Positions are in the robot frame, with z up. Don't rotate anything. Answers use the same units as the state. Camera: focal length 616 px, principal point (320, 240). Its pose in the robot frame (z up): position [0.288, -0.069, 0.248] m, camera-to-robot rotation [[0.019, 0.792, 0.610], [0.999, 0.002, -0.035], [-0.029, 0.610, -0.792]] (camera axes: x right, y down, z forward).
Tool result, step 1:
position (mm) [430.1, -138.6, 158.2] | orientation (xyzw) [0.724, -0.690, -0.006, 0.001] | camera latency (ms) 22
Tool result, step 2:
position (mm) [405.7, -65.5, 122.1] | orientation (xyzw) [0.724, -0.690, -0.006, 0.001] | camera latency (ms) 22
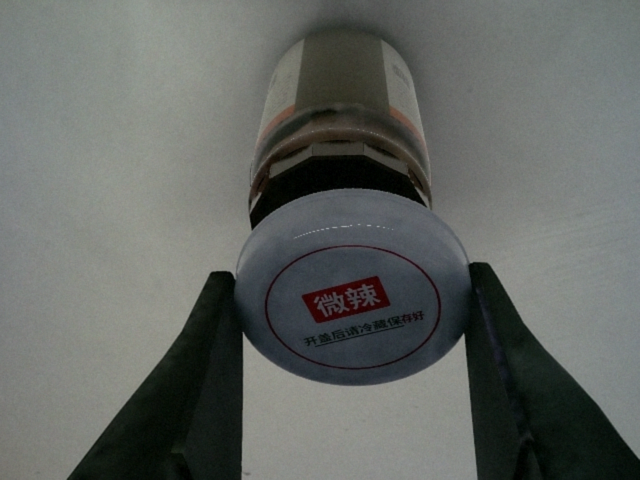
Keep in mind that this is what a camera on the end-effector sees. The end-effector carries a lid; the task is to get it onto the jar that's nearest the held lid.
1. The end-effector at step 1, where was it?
[430.1, -138.6, 158.2]
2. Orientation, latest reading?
[0.724, -0.690, -0.006, 0.001]
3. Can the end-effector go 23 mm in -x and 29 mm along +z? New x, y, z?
[382.7, -65.5, 151.1]
